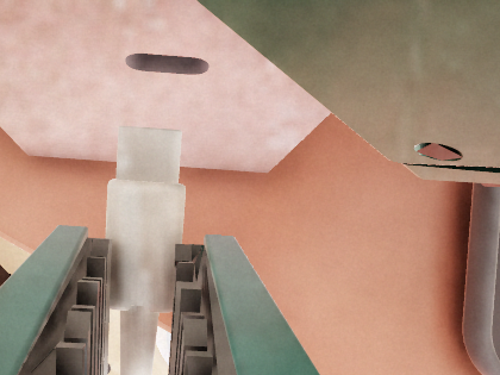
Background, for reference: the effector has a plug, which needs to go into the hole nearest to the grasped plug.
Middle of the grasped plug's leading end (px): (150, 127)
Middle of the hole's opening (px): (167, 64)
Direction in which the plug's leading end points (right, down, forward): [0.07, -0.98, -0.21]
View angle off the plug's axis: 87.0°
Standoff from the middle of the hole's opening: 0.0108 m
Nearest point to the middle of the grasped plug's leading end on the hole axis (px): (162, 141)
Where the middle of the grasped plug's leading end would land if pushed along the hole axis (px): (155, 44)
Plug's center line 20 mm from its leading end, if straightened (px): (140, 282)
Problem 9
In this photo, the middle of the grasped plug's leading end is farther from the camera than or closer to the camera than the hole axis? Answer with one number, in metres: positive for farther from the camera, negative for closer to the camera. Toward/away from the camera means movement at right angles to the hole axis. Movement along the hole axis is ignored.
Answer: -0.0063
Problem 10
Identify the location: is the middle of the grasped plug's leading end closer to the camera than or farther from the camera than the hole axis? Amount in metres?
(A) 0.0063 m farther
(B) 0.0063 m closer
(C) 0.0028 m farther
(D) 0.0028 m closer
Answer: B
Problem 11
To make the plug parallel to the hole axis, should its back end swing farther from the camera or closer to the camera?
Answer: Closer
